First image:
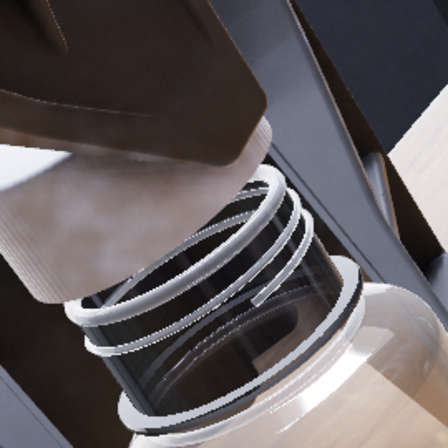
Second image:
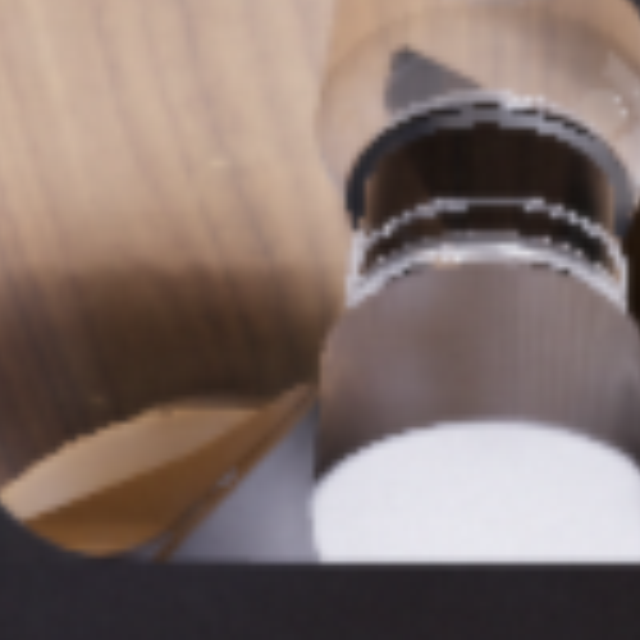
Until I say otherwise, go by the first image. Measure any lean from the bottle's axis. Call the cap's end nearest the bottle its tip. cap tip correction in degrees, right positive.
-3
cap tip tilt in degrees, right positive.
3
